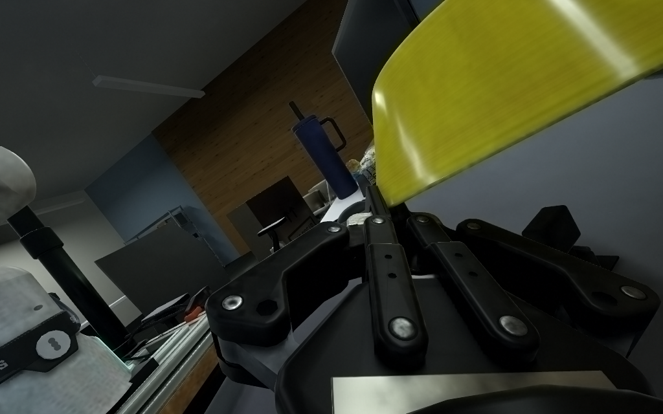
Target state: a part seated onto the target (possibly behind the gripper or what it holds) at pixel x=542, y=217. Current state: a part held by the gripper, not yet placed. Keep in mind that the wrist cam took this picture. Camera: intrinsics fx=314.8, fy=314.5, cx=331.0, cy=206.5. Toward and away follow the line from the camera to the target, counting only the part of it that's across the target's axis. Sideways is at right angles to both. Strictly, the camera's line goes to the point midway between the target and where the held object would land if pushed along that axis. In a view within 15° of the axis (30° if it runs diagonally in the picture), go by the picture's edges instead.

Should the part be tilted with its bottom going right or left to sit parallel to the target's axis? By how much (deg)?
2 degrees left
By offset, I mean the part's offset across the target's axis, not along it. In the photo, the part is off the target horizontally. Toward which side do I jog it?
The left side
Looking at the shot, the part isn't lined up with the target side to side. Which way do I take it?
Left
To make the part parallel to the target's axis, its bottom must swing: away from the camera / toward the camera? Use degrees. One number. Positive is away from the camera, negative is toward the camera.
15
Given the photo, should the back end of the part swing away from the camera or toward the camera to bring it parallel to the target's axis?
toward
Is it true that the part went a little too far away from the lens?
No
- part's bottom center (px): (528, 137)
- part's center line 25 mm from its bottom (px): (504, 97)
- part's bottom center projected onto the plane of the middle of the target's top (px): (571, 218)
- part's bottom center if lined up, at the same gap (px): (502, 144)
